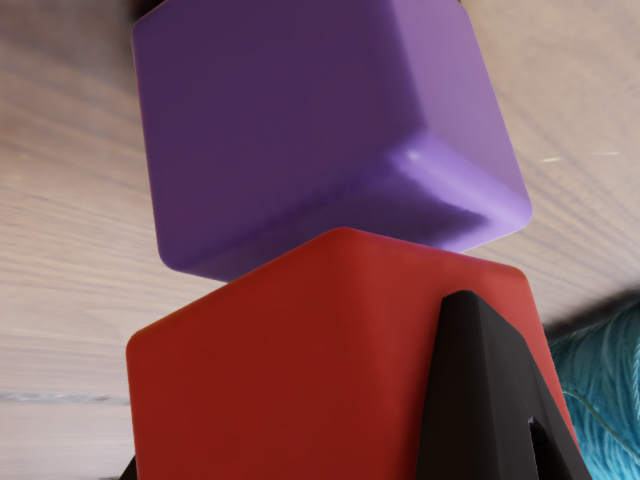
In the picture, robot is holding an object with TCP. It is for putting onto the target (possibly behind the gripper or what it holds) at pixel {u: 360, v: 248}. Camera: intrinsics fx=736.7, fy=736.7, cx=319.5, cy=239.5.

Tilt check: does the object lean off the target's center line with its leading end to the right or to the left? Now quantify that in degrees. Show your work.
Leading end at (327, 297)
20 mm back along its center line: (357, 443)
If it were straight, that would be at (358, 442)
The difference has a component of 1.4 px to the left
At about 7.74 px/mm, that's 1.4 / 7.74 = 0.2 mm
Its back end leans asin(0.2 / 20) = 1° that way, so its leading end points to the right
So: 1 deg right

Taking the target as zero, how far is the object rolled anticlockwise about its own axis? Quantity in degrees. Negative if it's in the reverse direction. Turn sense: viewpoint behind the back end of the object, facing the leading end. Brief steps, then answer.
Across its leading end, its midline runs from (233, 339) to (447, 242)
Matched to the target, that would run from (218, 338) to (459, 246)
So it's rolled about 9° anticlockwise
So: 9

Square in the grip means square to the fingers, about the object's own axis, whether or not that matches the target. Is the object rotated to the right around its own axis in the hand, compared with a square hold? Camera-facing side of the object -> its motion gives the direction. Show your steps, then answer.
Across its leading end, its midline runs from (233, 339) to (447, 242)
Square in the fingers, that would run from (221, 338) to (457, 245)
So it's rolled about 7° to the left
So: no

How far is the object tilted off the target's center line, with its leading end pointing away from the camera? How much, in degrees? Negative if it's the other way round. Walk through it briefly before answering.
If it were straight, the object would be seen about 74° from end-on
It's seen about 74° from end-on
Its back end leans 74 - 74 = 0°
So: 0
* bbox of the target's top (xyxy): [157, 148, 538, 309]
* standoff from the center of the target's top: 6.3 mm
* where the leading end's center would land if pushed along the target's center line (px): (318, 255)
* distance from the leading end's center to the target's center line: 6.1 mm
